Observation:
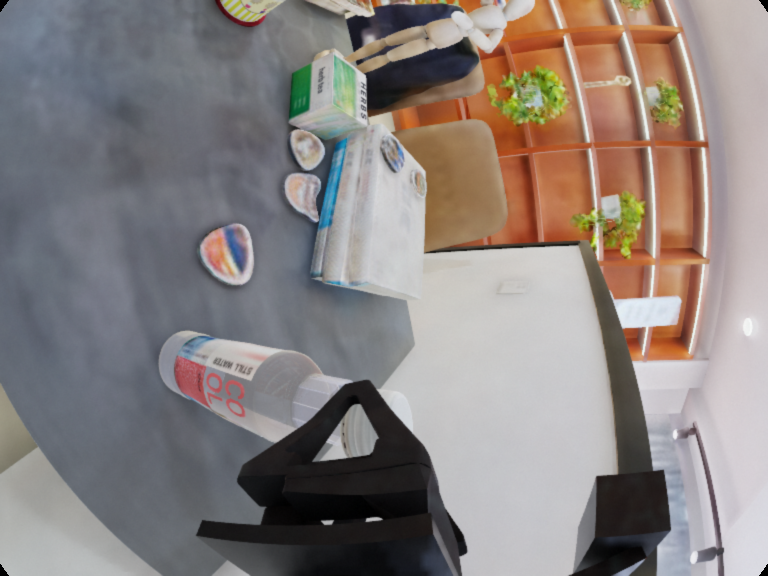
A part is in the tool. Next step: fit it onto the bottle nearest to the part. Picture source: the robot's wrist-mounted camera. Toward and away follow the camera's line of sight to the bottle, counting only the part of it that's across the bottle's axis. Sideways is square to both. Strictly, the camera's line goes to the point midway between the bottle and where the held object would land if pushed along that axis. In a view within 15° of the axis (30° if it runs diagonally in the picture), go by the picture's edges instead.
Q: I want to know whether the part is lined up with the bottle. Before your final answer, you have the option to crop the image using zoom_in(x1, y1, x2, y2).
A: zoom_in(260, 370, 410, 520)
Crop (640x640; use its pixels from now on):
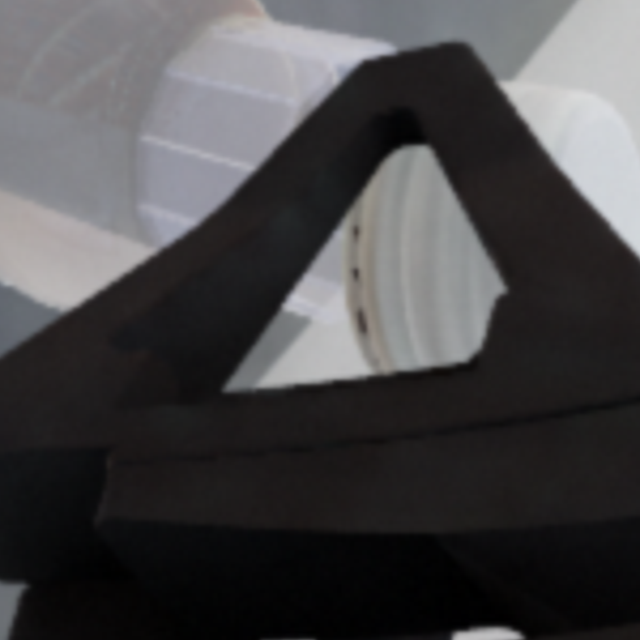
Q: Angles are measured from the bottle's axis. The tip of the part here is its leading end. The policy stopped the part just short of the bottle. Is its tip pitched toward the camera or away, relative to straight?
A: Its tip is pitched toward the camera.
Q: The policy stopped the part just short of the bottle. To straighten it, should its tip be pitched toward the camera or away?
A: Its tip should be pitched away from the camera.
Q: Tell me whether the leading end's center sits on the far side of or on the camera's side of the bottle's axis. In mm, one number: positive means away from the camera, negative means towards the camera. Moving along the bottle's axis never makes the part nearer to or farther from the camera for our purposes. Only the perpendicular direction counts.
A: 7.7
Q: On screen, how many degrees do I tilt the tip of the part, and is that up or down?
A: 11°, up
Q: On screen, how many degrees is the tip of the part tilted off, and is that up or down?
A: 11°, down
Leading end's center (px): [418, 250]
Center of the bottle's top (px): [359, 184]
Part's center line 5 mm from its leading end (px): [454, 251]
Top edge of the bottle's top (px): [395, 46]
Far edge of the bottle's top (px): [435, 205]
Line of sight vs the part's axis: 63°
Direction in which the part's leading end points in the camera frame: [-0.92, 0.16, 0.36]
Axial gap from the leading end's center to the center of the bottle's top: 5.7 mm
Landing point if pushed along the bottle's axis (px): [381, 241]
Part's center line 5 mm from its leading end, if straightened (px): [452, 259]
